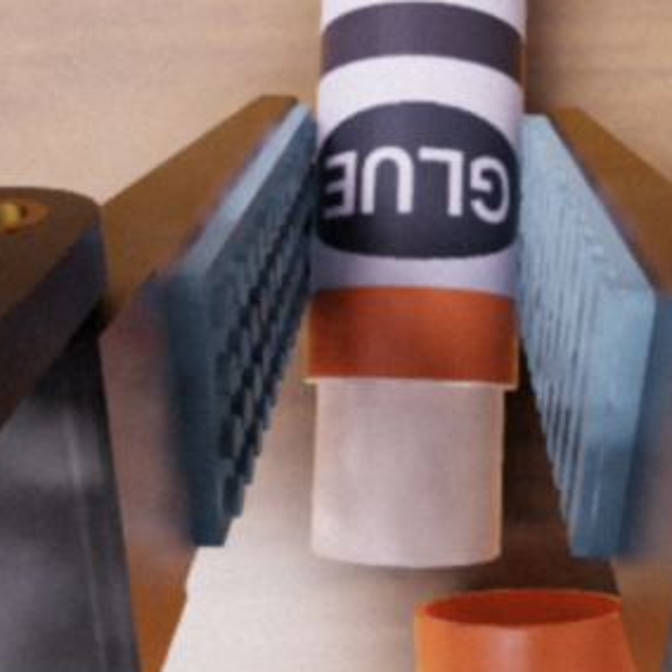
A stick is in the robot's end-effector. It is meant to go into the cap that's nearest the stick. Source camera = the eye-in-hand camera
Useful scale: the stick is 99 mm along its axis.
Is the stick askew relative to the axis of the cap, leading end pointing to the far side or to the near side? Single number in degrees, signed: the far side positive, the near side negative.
2

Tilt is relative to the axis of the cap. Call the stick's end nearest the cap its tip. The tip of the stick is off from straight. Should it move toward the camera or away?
toward

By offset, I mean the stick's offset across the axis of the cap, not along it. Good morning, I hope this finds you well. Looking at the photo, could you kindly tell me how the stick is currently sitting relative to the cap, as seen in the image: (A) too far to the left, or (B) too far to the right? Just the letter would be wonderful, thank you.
A

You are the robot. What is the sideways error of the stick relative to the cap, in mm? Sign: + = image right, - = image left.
-14 mm

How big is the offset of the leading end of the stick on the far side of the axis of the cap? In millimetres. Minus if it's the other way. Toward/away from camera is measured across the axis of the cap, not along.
-1

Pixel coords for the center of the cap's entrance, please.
(521, 606)

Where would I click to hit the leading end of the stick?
(405, 550)

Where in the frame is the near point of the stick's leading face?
(399, 566)

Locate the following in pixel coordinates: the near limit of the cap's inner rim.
(529, 625)

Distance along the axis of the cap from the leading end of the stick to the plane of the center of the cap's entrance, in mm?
7 mm

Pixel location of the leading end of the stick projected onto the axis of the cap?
(518, 544)

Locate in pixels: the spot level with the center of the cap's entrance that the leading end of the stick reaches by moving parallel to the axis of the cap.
(407, 611)

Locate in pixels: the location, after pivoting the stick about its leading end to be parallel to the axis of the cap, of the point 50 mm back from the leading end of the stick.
(391, 154)

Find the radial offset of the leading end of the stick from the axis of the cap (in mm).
14 mm
